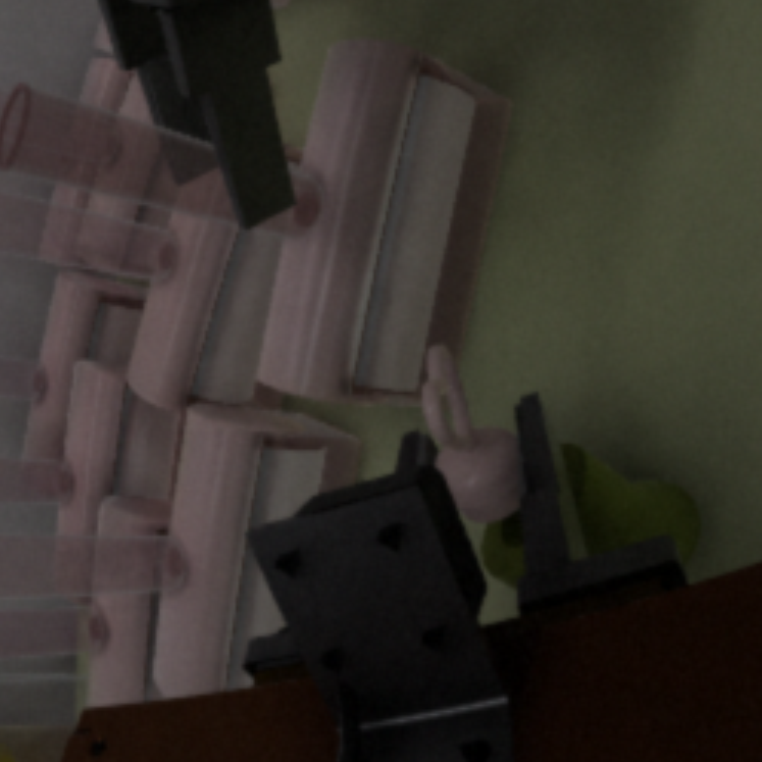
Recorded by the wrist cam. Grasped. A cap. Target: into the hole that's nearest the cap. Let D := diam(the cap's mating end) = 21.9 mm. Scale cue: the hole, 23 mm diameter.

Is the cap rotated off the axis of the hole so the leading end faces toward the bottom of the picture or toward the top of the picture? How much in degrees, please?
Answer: 22 deg down
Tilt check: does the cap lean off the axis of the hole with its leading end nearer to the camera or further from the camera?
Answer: further
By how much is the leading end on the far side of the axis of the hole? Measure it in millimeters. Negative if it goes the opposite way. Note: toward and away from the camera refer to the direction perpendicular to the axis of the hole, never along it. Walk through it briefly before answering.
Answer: Leading end at (495, 495), hole at (531, 508)
Gap along the axis ≈ 11.3 mm
Pushed straight in, it lands at (529, 518)
Its miss has a component of 4.0 px nearer to the camera
Scale that way ≈ 1.83 px/mm
Offset = 4.0 / 1.83 = 2.2 mm
=> -2.2
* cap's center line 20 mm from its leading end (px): (463, 434)
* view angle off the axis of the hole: 63 deg
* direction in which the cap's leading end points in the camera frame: [0.35, 0.83, 0.43]
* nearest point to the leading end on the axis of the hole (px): (497, 485)
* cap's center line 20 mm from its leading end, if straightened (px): (431, 451)
